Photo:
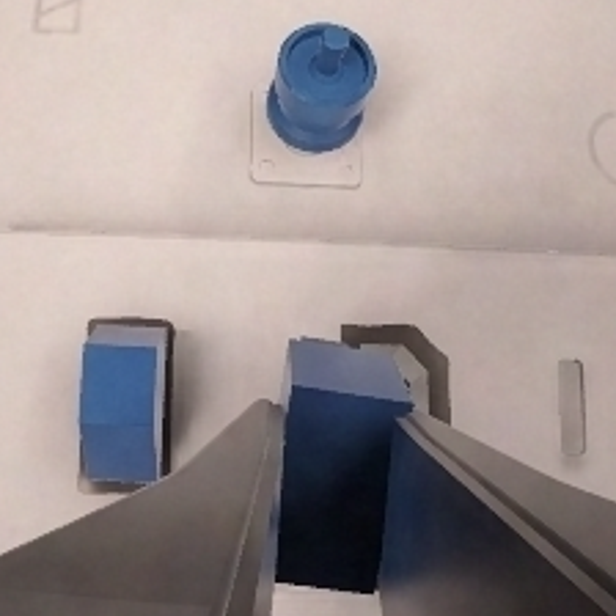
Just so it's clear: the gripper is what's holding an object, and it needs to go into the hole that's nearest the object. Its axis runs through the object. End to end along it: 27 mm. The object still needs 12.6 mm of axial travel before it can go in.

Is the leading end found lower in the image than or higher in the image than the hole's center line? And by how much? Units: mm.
Lower, 1.3 mm
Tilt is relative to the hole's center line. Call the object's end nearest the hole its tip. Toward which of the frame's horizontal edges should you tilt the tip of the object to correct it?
Toward the bottom edge
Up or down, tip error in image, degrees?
Up 28°
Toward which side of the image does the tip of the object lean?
Right
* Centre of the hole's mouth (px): [395, 408]
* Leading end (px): [321, 404]
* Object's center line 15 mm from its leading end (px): [327, 450]
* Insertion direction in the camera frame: [-0.05, 0.25, 0.97]
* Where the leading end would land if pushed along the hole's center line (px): [308, 417]
